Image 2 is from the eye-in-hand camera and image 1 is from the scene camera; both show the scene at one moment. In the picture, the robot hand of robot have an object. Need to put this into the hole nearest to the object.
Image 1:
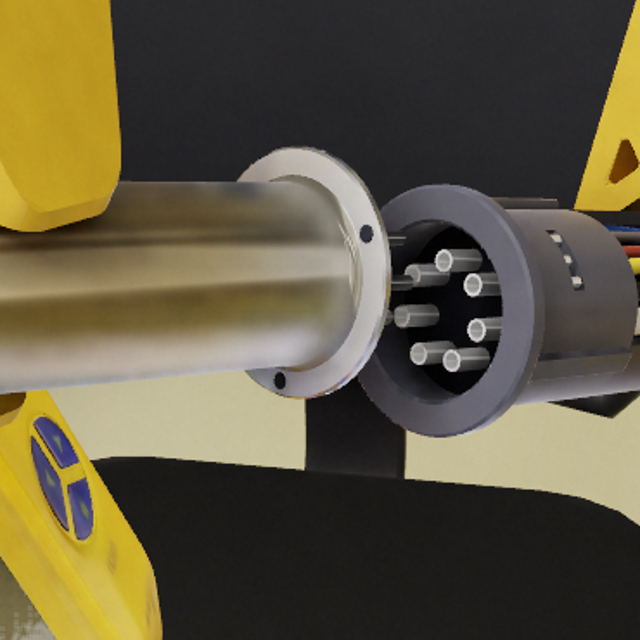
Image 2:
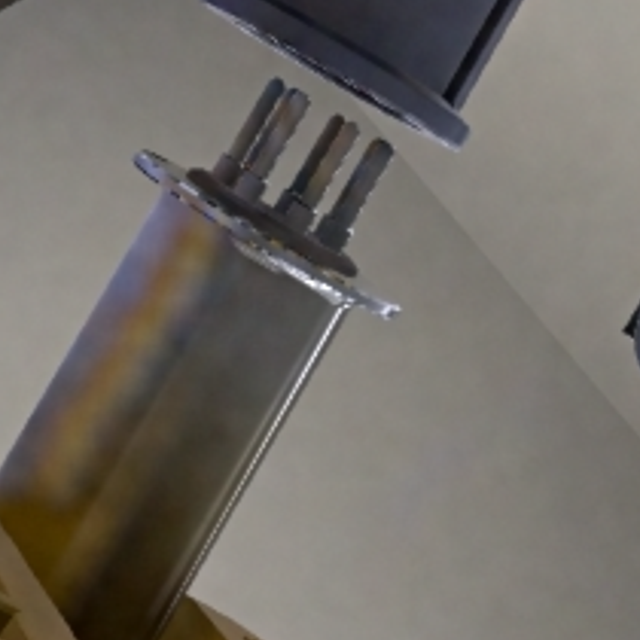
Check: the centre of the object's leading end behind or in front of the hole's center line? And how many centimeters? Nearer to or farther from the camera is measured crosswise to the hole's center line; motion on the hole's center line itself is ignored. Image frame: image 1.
0.6 cm behind

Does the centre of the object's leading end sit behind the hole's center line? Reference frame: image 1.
Yes

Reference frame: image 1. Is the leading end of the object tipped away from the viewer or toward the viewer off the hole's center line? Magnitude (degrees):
1° away
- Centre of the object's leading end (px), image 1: (374, 270)
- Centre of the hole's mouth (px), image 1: (430, 312)
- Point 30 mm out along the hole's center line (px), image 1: (241, 324)
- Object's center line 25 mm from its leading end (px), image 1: (219, 277)
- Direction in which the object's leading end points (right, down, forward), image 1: [0.77, -0.11, 0.63]
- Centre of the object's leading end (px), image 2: (336, 111)
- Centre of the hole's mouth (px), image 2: (327, 74)
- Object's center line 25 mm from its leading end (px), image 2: (202, 341)
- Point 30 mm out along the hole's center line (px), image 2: (172, 339)
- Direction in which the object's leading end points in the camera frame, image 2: [0.51, -0.86, 0.07]
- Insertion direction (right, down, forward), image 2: [0.51, -0.85, 0.08]
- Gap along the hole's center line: 0.3 cm
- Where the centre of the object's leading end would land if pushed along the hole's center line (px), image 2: (351, 85)
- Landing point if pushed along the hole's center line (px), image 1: (390, 269)
